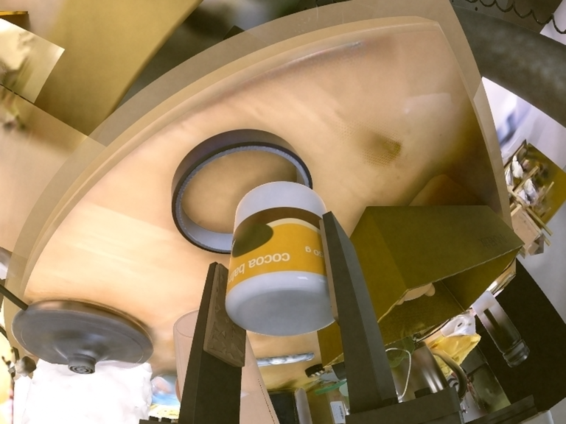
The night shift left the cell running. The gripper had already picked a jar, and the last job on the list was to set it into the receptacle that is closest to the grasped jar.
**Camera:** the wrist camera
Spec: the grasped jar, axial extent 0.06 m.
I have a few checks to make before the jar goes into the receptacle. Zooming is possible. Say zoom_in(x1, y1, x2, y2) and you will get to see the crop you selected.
zoom_in(160, 70, 470, 380)
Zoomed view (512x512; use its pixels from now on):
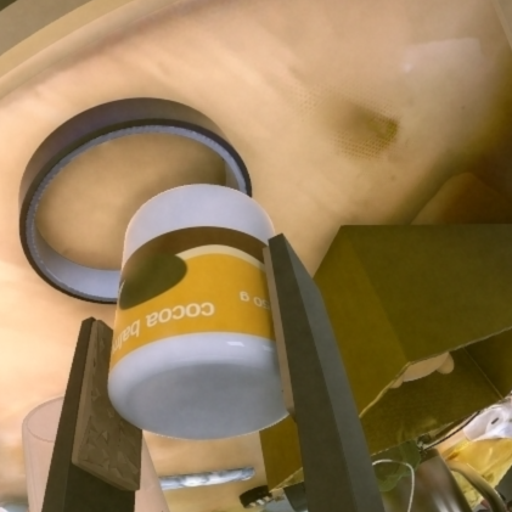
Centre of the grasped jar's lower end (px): (200, 242)
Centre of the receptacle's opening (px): (140, 226)
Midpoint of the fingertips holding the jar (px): (197, 311)
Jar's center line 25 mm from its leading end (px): (203, 300)
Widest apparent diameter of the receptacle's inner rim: 211 px
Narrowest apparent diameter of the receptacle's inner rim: 158 px
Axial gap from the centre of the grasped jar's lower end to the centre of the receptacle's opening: 8 mm
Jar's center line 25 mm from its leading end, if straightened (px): (225, 298)
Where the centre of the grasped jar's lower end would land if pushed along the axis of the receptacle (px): (193, 227)
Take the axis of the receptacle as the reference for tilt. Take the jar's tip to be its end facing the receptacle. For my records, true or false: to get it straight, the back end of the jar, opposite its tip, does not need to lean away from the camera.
False
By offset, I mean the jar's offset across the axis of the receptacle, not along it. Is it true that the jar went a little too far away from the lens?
Yes
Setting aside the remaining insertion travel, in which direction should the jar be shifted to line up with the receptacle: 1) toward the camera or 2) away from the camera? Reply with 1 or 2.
1
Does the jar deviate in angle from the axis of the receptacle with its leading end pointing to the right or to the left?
Right
